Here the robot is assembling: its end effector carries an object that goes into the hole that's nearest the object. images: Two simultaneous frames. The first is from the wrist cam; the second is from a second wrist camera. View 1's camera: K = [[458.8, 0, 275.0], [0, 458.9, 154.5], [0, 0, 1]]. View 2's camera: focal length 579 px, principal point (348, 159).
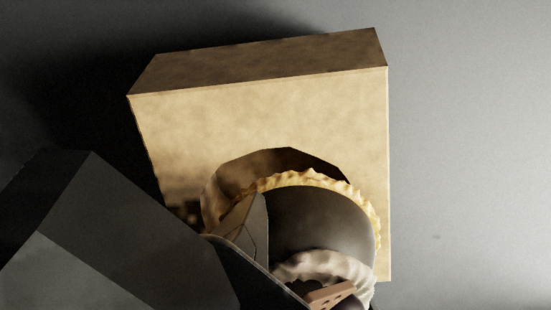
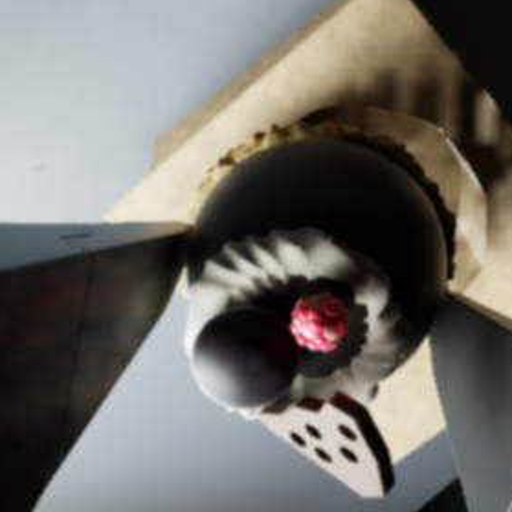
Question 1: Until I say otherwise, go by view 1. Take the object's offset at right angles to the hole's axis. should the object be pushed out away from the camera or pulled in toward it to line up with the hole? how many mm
pulled in toward the camera, 3.7 mm
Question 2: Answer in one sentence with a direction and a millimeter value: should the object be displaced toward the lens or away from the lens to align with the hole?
It should be displaced 3.7 mm toward the lens.
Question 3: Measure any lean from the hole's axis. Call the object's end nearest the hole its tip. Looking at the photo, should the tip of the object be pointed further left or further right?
It should be pointed further right.
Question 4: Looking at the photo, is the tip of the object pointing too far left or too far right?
It's pointing too far left.
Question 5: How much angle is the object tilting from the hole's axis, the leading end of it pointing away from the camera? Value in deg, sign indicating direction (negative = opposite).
1
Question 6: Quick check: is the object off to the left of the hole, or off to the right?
It's off to the right.
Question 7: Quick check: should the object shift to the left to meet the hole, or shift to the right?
It should shift to the left.
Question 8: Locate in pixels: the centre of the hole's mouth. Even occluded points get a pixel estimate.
(279, 214)
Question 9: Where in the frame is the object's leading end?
(299, 231)
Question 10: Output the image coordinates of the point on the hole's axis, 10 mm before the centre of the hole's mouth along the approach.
(277, 231)
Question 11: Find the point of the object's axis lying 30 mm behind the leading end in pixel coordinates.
(301, 290)
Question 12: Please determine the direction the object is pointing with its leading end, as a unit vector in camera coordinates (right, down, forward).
[0.02, -0.54, 0.84]
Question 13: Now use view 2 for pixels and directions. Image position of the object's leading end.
(320, 249)
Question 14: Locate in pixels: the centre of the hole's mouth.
(358, 235)
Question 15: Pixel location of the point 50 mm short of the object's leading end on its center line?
(306, 387)
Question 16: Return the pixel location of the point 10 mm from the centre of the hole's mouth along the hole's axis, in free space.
(360, 252)
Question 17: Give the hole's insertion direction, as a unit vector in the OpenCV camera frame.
[-0.02, -0.25, 0.97]
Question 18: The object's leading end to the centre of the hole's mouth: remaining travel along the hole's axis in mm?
5.8 mm
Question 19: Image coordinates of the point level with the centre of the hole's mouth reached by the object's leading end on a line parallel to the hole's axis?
(321, 240)
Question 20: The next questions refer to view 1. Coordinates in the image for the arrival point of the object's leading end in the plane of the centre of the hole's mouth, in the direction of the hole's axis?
(299, 222)
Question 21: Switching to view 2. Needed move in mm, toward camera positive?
1.1 mm
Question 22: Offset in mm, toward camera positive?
-1.1 mm
